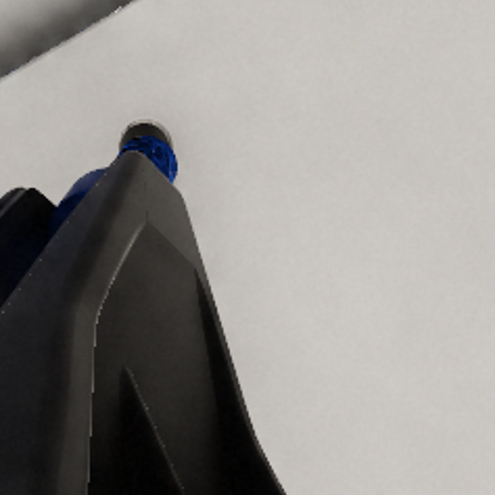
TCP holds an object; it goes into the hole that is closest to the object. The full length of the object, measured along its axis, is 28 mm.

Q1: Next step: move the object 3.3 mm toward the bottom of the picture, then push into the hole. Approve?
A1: Not yet. That move goes the wrong way. Swing the object's back end 12 deg to the right and 19 deg toward the top of the picture, pivoting on its lower end. Shift the object 3.3 mm toward the top of the picture. Then slide it straight in.
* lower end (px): (148, 164)
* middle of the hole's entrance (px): (145, 146)
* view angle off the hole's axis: 2 deg
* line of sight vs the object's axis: 22 deg
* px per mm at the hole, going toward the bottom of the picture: 6.0
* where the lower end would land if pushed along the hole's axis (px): (145, 166)
